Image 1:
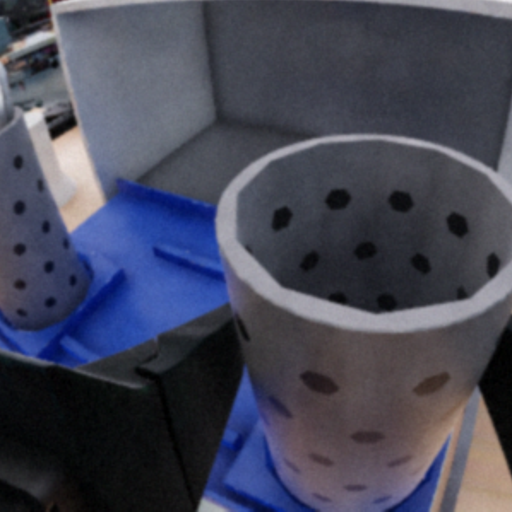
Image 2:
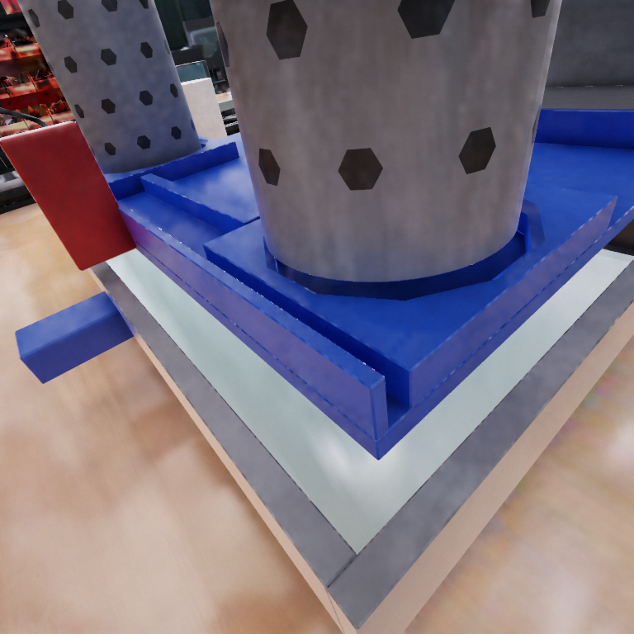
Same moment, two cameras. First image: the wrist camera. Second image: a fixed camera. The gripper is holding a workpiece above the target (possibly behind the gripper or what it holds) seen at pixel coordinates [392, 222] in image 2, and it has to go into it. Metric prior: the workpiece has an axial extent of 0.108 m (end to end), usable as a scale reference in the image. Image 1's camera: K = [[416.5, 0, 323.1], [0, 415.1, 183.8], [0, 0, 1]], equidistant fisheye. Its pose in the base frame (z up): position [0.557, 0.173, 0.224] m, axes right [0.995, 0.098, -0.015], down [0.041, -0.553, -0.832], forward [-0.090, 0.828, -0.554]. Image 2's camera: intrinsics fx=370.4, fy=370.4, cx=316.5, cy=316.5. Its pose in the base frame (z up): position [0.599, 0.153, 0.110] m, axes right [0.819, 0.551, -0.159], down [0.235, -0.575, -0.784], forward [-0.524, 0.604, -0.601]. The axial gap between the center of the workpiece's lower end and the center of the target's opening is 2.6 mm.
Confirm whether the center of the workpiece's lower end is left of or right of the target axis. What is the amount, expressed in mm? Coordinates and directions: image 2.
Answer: Left, 2.0 mm
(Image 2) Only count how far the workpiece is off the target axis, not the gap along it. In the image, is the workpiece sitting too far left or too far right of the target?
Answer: Left
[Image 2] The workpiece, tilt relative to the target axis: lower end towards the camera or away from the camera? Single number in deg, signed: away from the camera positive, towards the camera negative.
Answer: -1.4
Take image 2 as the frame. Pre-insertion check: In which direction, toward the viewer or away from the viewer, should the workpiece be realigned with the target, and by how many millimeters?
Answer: Away from the viewer, 3.7 mm
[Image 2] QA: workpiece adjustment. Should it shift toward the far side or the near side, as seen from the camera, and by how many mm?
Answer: Far side, 3.7 mm
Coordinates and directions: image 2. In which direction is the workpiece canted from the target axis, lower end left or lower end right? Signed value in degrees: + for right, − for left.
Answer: -1.3
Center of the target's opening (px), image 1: (352, 436)
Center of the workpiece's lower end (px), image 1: (351, 444)
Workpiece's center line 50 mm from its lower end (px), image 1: (360, 376)
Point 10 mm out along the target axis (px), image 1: (353, 426)
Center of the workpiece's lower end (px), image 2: (383, 219)
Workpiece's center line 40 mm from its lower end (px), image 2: (377, 6)
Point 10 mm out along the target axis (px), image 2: (390, 182)
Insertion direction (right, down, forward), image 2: [0.16, 0.78, 0.60]
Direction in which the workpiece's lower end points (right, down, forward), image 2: [0.13, 0.80, 0.59]
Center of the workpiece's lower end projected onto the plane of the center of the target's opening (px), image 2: (384, 229)
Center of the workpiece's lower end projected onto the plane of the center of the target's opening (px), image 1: (351, 446)
